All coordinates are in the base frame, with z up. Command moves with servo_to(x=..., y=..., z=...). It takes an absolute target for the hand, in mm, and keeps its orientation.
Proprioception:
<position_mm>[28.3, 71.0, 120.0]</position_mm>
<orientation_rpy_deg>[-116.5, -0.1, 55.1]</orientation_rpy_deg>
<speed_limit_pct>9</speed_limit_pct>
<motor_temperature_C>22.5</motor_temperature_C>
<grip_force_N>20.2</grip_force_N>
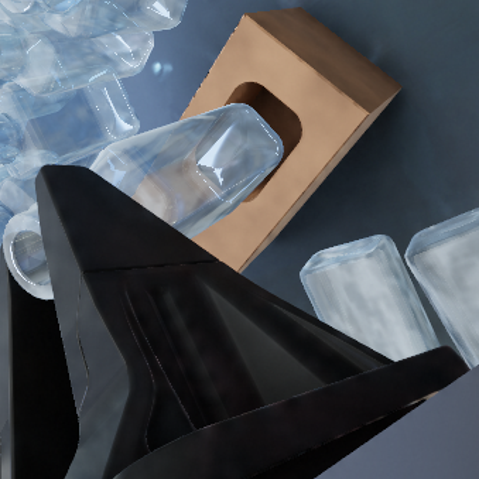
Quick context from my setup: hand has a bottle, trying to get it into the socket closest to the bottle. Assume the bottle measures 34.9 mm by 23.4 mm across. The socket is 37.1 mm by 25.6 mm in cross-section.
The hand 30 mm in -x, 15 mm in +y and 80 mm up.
servo_to(x=-1.7, y=86.0, z=200.0)
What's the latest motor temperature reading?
22.5 C
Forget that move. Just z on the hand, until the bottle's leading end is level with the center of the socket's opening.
servo_to(x=28.3, y=71.0, z=117.3)
